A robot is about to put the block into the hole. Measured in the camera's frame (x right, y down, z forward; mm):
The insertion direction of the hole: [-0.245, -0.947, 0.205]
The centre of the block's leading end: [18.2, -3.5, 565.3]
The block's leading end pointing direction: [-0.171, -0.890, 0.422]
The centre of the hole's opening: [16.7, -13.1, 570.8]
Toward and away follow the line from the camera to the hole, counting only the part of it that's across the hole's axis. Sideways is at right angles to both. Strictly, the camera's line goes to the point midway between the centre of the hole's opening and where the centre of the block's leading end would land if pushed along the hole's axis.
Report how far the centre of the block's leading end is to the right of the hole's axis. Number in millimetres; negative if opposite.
-0.9

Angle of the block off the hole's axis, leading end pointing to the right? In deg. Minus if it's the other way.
+3

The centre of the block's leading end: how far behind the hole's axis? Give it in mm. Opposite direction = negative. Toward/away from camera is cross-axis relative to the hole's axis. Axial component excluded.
-3.4

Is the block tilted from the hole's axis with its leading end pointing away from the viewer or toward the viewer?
away
